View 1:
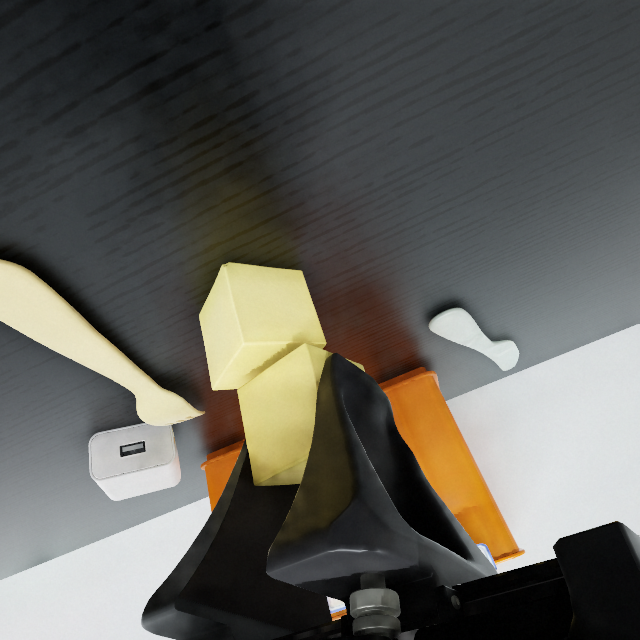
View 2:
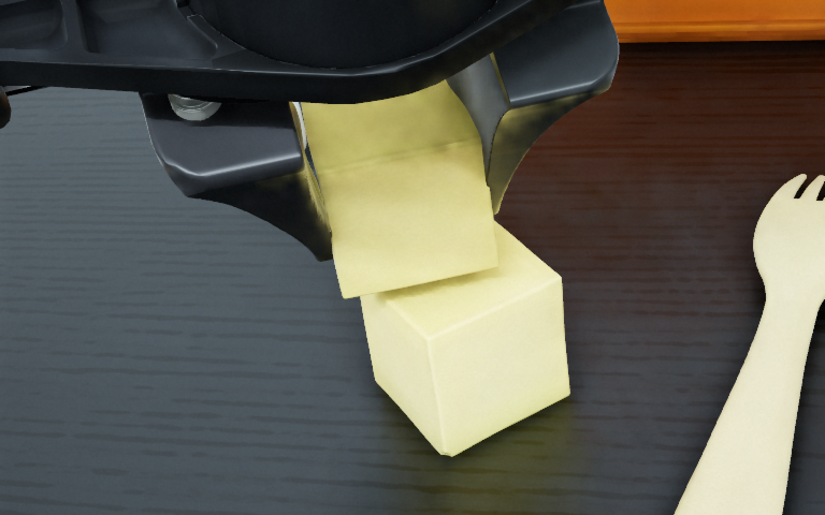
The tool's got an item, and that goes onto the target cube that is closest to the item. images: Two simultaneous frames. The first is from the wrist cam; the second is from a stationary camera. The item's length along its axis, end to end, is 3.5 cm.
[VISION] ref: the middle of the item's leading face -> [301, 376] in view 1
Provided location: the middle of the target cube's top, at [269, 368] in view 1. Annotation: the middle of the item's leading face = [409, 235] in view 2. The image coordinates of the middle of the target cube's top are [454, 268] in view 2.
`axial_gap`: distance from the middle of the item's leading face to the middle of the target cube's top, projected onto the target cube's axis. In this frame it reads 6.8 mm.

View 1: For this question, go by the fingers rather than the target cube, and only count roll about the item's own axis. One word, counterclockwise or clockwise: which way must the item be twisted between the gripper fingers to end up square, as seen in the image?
counterclockwise
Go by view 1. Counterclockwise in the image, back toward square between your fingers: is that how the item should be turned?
Yes
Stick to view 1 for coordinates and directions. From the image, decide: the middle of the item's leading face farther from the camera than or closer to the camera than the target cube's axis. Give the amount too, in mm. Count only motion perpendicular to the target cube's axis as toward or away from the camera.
0.1 mm closer
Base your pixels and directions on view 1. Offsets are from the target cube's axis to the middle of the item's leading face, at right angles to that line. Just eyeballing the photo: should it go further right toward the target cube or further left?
It should go further left.
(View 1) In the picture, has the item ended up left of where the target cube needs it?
No
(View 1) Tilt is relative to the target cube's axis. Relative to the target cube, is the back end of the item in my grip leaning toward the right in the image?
No
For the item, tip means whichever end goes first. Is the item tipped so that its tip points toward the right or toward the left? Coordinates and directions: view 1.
Its tip points toward the right.
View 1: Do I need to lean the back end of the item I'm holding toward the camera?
No.
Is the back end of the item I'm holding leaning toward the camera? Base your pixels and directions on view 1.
Yes.
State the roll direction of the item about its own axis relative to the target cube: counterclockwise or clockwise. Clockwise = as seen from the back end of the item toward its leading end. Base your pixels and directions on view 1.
Clockwise
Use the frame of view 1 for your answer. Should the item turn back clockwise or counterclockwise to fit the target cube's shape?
counterclockwise
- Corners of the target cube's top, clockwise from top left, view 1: [242, 343], [329, 344], [289, 387], [211, 392]
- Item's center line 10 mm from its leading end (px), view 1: [307, 400]
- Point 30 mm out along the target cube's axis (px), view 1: [290, 446]
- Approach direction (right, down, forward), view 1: [-0.29, -0.82, 0.50]
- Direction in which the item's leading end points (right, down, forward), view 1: [-0.24, -0.80, 0.56]
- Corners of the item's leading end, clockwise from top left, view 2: [323, 205], [469, 175], [500, 268], [342, 301]
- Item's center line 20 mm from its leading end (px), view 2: [397, 164]
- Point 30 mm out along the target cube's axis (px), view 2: [437, 155]
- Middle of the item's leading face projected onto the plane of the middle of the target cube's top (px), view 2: [413, 259]
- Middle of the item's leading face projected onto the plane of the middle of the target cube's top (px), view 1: [296, 360]
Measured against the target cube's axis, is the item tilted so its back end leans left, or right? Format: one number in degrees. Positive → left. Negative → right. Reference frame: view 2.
0
